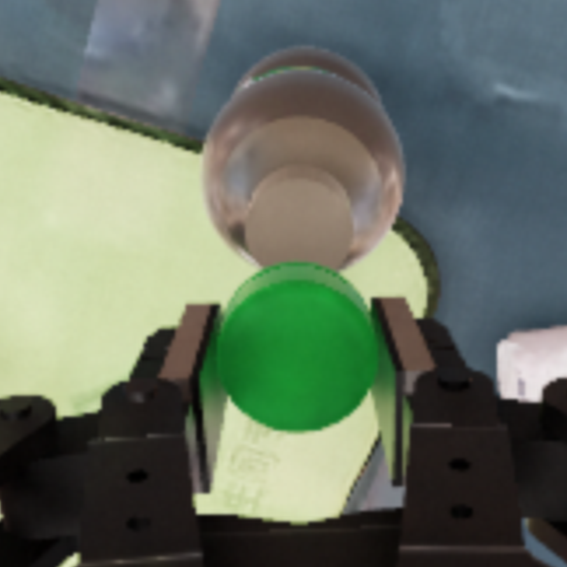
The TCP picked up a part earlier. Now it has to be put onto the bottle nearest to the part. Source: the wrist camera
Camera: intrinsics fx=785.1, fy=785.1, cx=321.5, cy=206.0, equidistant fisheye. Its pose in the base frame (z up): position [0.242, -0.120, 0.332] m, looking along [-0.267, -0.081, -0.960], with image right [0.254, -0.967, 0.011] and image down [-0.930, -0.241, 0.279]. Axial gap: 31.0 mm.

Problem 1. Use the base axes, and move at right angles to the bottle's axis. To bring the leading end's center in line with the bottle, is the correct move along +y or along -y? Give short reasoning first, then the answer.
Move right ≈ -0.6 mm, along [0.20, -0.98, 0.00]
Move to the far side ≈ -11.5 mm, along [-0.98, -0.20, 0.00]
y: -0.6 × -0.98 + -11.5 × -0.2 = 2.9 mm
=> +y

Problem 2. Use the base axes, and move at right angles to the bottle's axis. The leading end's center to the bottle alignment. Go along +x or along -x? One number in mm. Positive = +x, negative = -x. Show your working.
Move right ≈ -0.6 mm, along [0.20, -0.98, 0.00]
Move to the far side ≈ -11.5 mm, along [-0.98, -0.20, 0.00]
x: -0.6 × 0.2 + -11.5 × -0.98 = 11.2 mm
=> +11.2

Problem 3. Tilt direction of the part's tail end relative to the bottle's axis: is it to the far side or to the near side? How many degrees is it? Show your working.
If it were straight, the part would be seen about 26° from end-on
It's seen about 17° from end-on
Its tail end leans 26 - 17 = 9° to the near side, so its leading end points to the far side
=> 9° to the near side

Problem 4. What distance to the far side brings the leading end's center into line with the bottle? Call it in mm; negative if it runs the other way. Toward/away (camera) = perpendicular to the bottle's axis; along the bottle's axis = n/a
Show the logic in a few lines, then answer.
Leading end at [297, 333], bottle at [299, 232]
Gap along the axis ≈ 31.0 mm
Pushed straight on, it lands at [299, 278]
Its miss has a component of 45.5 px to the far side
Scale that way ≈ 3.97 px/mm
Offset = 45.5 / 3.97 = 11.5 mm
=> -11.5

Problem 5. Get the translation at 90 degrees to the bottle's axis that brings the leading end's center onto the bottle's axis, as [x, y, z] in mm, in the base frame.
[11.1, 2.9, 0.0]

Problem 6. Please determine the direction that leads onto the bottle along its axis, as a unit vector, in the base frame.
[0.00, 0.00, -1.00]

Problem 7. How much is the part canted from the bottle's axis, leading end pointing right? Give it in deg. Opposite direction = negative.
-1
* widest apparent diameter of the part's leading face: 151 px
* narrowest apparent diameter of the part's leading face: 142 px
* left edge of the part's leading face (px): [221, 330]
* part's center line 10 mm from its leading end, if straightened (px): [296, 356]
